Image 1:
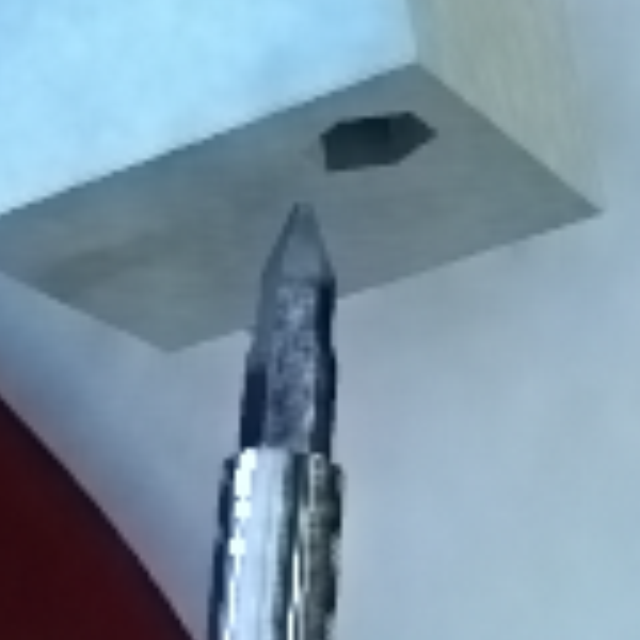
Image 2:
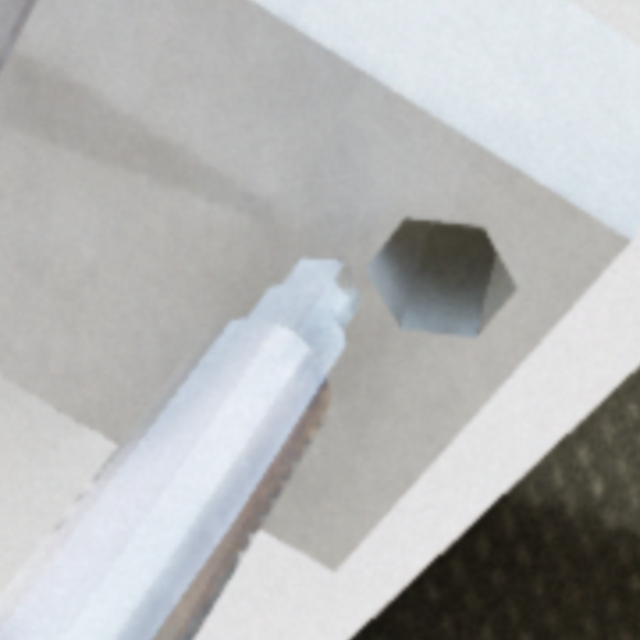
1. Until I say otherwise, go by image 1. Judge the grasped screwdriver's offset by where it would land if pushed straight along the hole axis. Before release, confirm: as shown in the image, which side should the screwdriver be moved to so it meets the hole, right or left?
Right

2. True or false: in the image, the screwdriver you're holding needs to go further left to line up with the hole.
False

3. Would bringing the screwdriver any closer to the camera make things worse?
No

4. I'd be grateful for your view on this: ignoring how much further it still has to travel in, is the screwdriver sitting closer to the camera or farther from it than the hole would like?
farther

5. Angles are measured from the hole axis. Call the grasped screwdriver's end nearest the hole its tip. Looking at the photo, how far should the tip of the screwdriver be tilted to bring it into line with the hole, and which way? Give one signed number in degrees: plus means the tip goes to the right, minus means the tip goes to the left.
-12.1°

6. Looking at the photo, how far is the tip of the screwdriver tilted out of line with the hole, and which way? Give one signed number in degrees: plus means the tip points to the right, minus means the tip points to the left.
12.1°

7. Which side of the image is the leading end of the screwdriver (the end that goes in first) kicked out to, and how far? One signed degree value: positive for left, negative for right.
-12.1°

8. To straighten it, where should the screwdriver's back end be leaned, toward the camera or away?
It should be leaned away from the camera.
